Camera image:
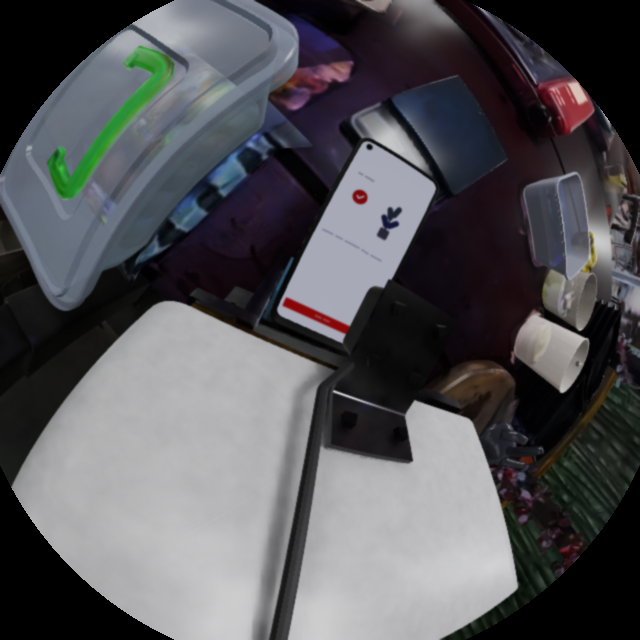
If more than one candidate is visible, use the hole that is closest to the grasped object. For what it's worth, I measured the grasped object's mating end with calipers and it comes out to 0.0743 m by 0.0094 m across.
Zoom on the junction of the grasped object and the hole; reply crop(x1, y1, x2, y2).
crop(210, 80, 510, 380)
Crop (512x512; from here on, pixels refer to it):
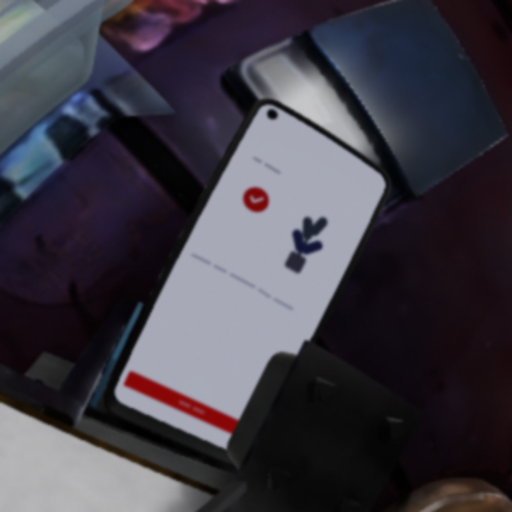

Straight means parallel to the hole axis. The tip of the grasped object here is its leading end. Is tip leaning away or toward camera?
toward

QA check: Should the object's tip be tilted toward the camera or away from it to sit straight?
The tip should be tilted 1.8° away from the camera.

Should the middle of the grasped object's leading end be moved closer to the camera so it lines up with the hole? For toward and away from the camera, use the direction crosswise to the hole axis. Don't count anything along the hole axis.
No

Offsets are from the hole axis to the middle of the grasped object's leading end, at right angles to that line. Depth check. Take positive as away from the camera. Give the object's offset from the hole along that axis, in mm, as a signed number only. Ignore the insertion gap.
-5.3

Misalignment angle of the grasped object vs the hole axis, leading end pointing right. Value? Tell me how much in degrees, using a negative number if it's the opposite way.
-0.9
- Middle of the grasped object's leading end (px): x=172, y=440
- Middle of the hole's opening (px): x=129, y=427
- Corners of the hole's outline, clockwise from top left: x=55, y=394, x=198, y=449, x=202, y=459, x=51, y=402
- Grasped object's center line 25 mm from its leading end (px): x=197, y=392
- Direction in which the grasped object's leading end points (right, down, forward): [-0.45, 0.86, 0.23]
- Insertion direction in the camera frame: [-0.43, 0.86, 0.27]
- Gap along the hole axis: 5.7 mm
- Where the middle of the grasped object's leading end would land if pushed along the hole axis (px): x=167, y=450
